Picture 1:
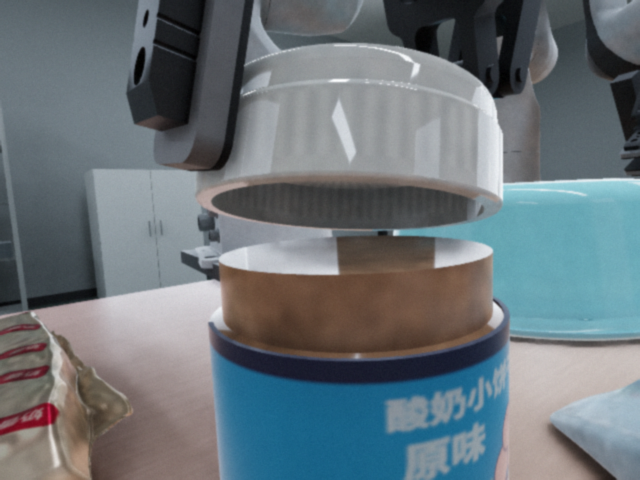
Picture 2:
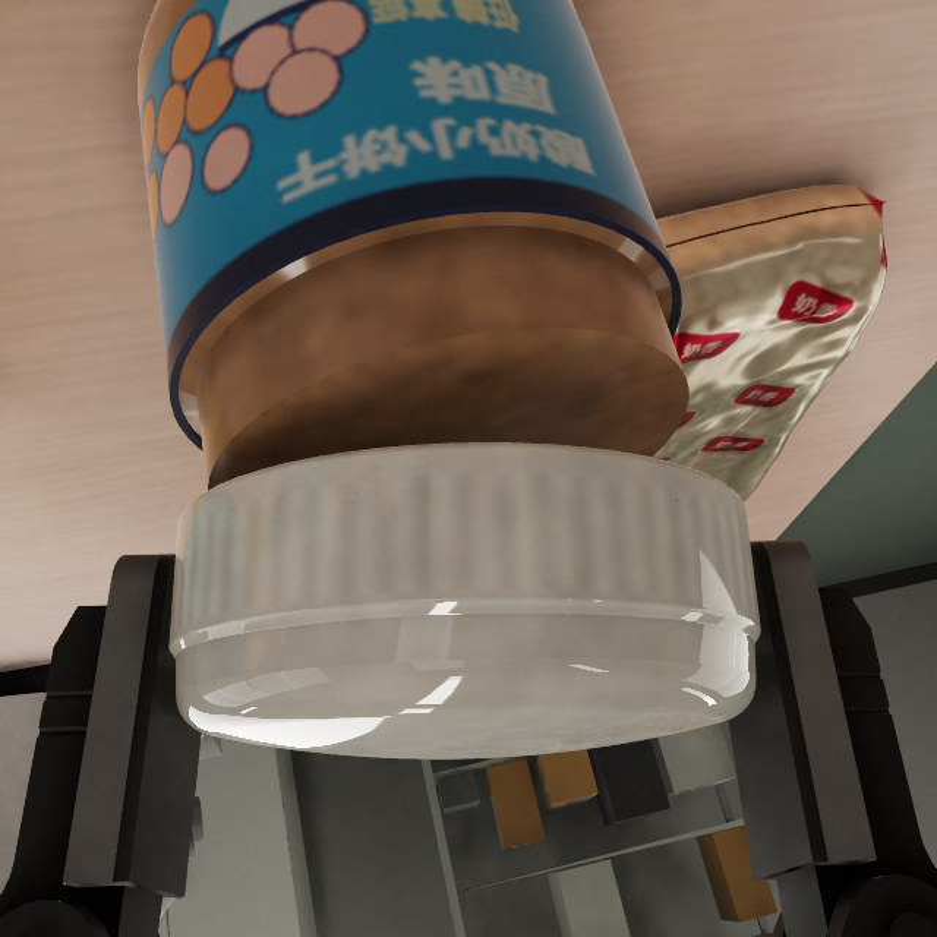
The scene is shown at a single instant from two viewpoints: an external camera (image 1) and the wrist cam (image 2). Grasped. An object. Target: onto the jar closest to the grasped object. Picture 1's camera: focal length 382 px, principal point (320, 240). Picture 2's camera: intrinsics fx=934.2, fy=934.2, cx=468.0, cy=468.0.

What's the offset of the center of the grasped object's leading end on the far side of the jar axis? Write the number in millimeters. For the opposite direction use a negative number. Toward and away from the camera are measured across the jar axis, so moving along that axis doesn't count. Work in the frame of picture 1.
2.6
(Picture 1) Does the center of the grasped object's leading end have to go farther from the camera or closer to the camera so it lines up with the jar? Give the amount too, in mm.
Closer, 2.6 mm
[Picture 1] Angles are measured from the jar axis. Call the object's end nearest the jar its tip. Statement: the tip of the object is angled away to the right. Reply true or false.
false
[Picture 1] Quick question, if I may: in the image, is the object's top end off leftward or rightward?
It is off 4° rightward.
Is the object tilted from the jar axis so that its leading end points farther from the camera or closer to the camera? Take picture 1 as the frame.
Closer
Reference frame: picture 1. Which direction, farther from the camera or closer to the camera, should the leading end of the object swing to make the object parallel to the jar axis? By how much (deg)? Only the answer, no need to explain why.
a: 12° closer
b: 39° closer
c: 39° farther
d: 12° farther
d
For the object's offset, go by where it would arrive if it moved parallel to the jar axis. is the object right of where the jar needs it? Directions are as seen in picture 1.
no
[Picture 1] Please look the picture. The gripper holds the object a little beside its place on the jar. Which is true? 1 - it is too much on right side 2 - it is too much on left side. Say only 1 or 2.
2
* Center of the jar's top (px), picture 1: (351, 248)
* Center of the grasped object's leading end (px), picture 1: (344, 213)
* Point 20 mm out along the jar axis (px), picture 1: (348, 164)
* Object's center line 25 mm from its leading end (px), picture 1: (347, 114)
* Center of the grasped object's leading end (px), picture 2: (462, 533)
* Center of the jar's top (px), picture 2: (454, 464)
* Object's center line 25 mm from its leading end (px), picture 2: (468, 735)
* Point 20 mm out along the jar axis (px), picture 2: (490, 612)
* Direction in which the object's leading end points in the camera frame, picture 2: [-0.03, -0.95, 0.31]
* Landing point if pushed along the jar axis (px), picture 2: (448, 474)
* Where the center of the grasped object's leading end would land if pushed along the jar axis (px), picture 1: (345, 247)
